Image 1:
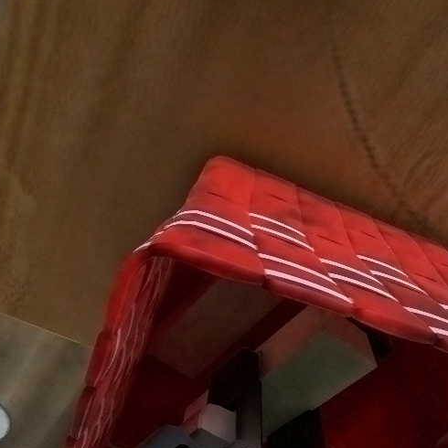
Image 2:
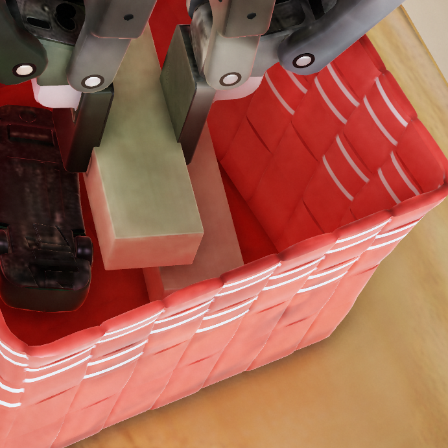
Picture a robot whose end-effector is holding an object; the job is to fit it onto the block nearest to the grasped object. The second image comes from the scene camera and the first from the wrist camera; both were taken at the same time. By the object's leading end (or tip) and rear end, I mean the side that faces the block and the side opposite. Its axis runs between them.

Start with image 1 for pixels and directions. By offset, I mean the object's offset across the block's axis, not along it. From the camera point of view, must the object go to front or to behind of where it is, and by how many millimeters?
To front, 10.6 mm
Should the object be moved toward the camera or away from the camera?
toward the camera
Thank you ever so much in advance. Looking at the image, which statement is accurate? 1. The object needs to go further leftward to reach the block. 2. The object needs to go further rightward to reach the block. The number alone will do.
1
